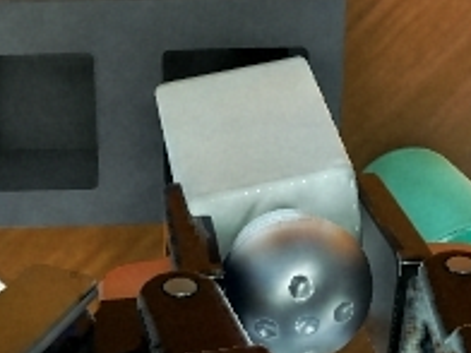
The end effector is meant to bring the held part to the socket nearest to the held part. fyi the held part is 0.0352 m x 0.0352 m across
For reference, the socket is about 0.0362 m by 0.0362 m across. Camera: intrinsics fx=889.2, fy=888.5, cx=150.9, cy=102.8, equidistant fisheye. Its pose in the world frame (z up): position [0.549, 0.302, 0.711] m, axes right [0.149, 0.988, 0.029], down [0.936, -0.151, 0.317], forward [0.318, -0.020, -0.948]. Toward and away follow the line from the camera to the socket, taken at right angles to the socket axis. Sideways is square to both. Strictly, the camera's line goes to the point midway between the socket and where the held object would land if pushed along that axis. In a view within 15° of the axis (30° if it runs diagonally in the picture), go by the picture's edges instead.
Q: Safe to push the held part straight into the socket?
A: Not yet. Turn the held part 10.2° clockwise, as seen from its rear end. Then slide it straight in.
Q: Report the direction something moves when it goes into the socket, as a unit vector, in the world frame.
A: [0.00, 0.00, -1.00]
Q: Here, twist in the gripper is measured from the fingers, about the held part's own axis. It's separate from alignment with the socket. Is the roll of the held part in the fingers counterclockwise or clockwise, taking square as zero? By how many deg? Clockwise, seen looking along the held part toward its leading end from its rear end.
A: Counterclockwise, 9.7°
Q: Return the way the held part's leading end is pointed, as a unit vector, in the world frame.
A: [-0.01, 0.00, -1.00]
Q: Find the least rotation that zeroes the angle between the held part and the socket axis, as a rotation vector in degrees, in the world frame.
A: [0, 0, 0]
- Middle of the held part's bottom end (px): (242, 139)
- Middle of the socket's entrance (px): (235, 118)
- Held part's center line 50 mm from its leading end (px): (277, 239)
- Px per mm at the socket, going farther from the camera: 3.8
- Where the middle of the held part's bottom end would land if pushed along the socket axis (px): (234, 117)
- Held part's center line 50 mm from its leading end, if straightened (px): (276, 238)
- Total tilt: 0.4°
